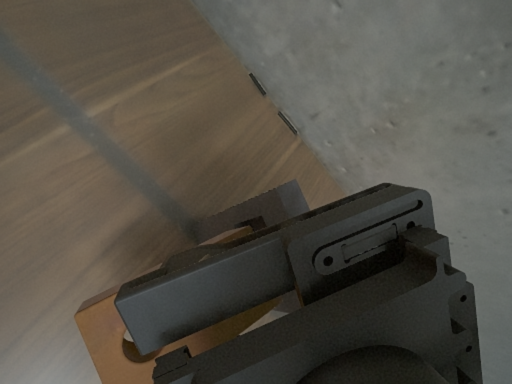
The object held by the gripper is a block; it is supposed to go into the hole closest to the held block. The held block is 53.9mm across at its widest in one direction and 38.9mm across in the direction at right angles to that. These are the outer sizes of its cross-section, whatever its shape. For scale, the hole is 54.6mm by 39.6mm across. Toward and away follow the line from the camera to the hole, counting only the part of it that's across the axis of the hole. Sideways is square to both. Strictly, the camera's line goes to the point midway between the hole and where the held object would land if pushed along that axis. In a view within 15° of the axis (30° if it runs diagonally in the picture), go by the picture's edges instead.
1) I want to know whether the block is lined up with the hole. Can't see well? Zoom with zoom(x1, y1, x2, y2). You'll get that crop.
zoom(30, 74, 340, 384)
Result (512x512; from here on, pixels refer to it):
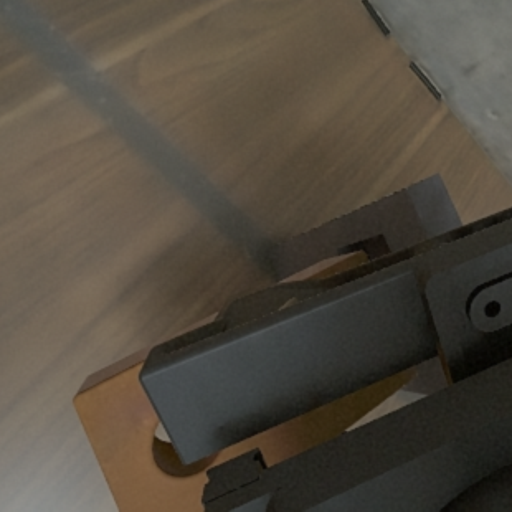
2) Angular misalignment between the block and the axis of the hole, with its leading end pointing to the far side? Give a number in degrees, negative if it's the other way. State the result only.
-5.8
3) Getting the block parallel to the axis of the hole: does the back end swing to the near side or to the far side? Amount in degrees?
Near side, 5.8°
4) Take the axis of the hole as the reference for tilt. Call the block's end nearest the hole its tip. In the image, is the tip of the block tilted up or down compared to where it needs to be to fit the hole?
down
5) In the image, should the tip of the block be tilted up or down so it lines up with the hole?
up
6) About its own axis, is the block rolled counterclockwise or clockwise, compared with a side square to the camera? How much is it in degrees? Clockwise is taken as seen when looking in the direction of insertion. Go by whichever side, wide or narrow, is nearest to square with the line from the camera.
Clockwise, 14.1°
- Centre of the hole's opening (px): [383, 297]
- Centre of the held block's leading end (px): [369, 311]
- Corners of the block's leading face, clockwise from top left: [327, 258], [365, 248], [420, 374], [373, 363]
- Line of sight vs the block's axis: 65.9°
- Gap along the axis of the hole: 9.5 mm
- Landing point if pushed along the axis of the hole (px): [385, 300]
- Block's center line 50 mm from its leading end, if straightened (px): [268, 379]
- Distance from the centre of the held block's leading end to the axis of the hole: 1.7 mm
